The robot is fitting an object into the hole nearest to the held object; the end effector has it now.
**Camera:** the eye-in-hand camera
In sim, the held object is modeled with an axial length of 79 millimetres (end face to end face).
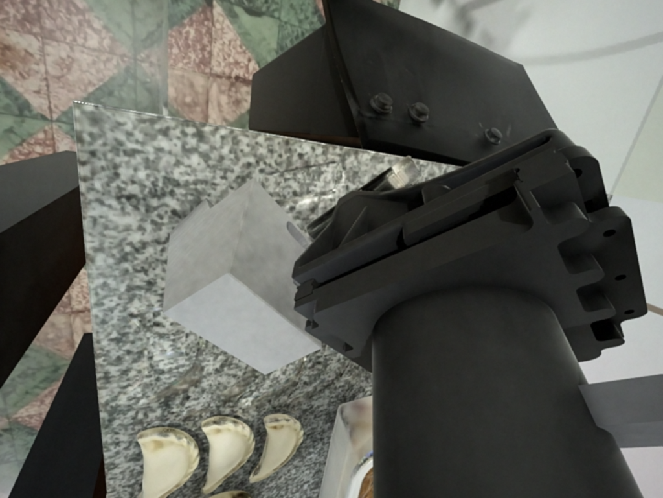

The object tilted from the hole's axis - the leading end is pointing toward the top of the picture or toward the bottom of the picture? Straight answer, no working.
down
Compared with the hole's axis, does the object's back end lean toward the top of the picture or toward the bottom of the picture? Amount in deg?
up, 3 deg
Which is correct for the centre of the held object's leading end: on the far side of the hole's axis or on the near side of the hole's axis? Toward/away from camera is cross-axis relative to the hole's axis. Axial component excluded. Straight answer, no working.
near side
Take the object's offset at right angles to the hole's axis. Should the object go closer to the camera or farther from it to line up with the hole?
Farther
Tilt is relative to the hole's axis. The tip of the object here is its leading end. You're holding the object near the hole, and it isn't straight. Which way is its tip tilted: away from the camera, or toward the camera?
away
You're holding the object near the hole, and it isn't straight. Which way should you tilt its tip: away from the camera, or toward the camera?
toward
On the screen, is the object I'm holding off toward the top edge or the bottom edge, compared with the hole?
bottom
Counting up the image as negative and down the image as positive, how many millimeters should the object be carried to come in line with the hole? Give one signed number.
-7.6 mm
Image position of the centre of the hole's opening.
(298, 236)
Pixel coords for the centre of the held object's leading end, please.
(316, 238)
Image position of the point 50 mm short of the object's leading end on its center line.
(378, 197)
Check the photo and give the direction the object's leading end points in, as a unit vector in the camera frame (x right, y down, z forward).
[-0.78, 0.49, 0.38]
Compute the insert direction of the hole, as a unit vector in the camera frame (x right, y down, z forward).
[-0.83, 0.48, 0.28]
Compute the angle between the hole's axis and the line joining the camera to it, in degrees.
70 deg
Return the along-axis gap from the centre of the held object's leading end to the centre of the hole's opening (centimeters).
1.31 cm
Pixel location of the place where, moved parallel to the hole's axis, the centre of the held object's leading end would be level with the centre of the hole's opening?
(301, 247)
